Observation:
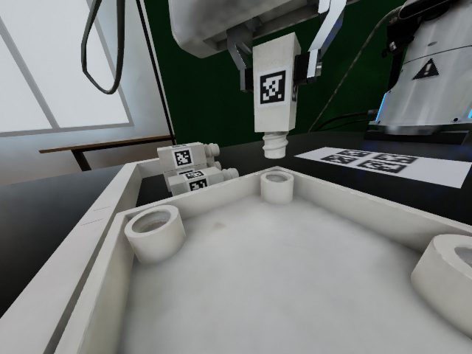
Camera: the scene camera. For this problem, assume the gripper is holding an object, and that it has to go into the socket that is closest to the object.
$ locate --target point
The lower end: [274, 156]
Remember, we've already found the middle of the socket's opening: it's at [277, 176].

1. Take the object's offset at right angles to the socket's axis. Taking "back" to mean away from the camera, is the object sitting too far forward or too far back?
too far back
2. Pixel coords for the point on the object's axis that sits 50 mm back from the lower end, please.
[276, 101]
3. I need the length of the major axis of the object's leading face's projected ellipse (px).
20 px
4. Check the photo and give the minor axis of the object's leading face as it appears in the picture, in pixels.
5 px
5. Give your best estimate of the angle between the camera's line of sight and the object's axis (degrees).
75 deg
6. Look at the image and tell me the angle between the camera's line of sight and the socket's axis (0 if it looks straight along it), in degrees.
67 deg
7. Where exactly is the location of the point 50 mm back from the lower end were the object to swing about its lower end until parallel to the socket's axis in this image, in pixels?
[275, 101]
